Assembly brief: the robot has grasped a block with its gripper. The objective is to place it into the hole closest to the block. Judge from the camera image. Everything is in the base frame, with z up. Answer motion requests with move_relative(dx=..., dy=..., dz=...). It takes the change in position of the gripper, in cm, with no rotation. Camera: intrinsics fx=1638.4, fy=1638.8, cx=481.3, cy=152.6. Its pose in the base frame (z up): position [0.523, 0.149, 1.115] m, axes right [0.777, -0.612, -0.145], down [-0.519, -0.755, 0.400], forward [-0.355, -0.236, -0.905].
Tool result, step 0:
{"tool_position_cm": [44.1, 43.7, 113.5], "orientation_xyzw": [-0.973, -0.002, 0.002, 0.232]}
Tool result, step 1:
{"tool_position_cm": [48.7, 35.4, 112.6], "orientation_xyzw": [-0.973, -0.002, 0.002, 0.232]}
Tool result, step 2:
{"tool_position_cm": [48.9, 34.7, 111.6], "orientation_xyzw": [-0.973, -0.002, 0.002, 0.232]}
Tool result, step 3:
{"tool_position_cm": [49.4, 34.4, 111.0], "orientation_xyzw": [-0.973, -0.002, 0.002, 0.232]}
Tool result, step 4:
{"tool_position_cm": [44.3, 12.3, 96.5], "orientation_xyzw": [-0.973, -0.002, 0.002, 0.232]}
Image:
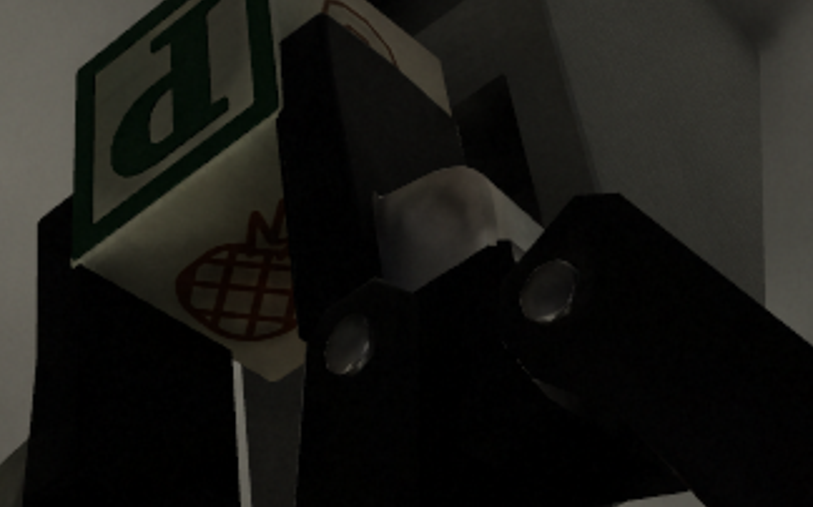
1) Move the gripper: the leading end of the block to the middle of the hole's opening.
move_relative(dx=0.2, dy=-0.7, dz=-0.1)

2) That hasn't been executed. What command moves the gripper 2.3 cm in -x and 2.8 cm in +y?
move_relative(dx=-2.3, dy=2.8, dz=0.0)
